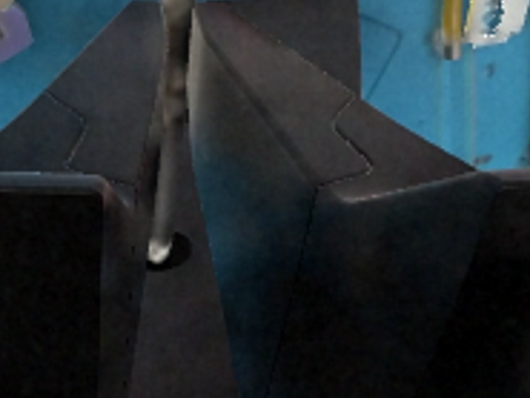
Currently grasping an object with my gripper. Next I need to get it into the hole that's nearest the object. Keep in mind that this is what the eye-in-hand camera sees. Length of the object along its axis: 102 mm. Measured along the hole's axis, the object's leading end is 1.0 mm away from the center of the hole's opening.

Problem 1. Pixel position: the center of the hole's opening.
[161, 250]
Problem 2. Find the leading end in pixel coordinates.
[156, 254]
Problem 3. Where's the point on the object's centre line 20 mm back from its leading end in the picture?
[165, 157]
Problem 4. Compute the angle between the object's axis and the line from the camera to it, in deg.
46
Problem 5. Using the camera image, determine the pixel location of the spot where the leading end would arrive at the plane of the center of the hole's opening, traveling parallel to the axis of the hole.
[157, 259]
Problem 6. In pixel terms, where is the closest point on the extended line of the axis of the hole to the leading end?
[160, 246]
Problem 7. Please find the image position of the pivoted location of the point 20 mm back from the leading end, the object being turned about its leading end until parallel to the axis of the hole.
[139, 152]
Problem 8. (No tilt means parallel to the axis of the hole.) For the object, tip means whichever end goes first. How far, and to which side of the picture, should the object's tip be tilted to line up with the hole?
11° to the right
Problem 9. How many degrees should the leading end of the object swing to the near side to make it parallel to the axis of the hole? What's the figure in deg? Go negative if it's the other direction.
6
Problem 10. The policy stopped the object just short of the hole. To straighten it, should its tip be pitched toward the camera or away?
Its tip should be pitched toward the camera.
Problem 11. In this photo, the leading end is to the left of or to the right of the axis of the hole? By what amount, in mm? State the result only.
0.9 mm left
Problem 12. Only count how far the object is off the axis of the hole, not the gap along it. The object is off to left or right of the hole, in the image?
Left
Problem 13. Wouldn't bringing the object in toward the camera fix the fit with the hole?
No
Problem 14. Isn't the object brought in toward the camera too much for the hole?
Yes
